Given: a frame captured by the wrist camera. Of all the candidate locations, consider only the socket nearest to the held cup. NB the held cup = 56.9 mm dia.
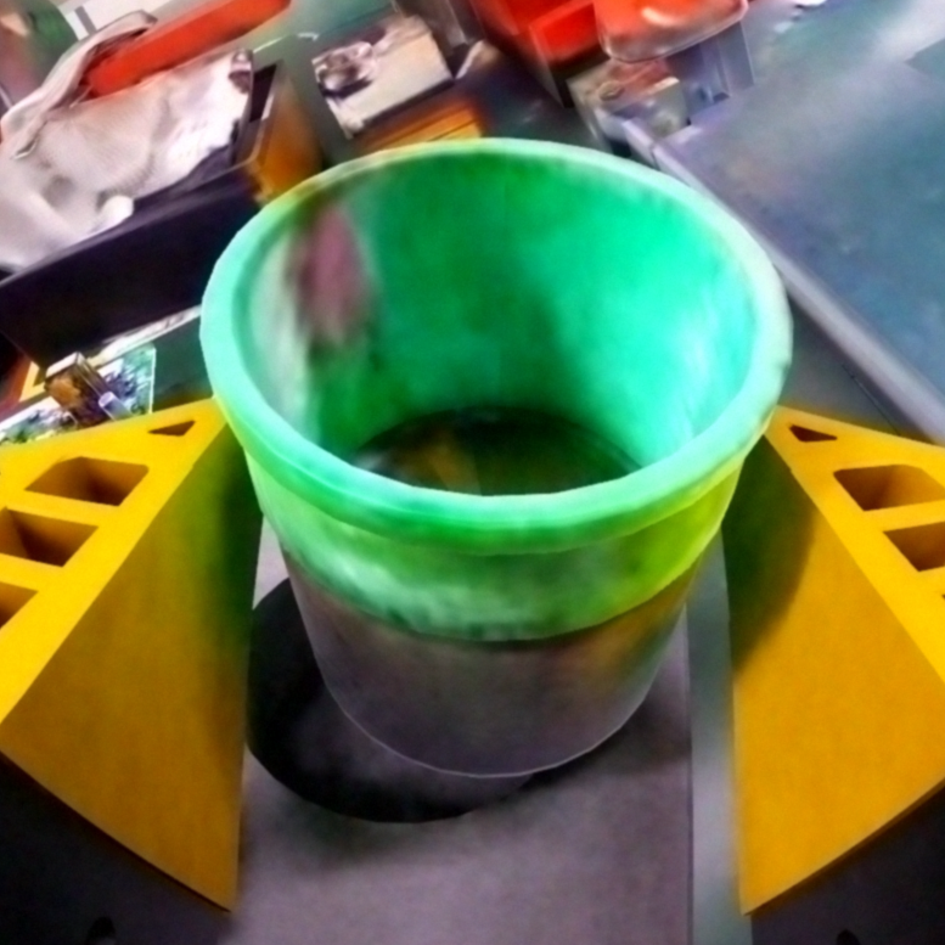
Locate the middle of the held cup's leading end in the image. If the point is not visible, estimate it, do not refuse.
(488, 615)
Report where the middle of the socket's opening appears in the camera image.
(401, 667)
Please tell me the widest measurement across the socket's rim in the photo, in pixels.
350
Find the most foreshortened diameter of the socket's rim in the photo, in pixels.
277
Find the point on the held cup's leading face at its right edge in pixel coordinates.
(661, 601)
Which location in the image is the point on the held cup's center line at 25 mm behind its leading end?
(490, 536)
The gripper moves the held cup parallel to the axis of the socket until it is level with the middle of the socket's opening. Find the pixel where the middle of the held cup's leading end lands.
(487, 649)
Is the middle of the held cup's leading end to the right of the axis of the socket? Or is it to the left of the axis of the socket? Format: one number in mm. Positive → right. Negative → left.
14.5
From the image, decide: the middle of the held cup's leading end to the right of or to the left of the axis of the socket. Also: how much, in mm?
14.5 mm right
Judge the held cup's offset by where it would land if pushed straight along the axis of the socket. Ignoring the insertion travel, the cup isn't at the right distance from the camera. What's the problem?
It's too far from the camera.
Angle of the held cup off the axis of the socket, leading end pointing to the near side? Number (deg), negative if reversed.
-10
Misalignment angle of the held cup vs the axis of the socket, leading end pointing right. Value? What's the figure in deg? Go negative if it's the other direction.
1
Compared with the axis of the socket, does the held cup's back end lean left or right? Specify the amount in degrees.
1° left
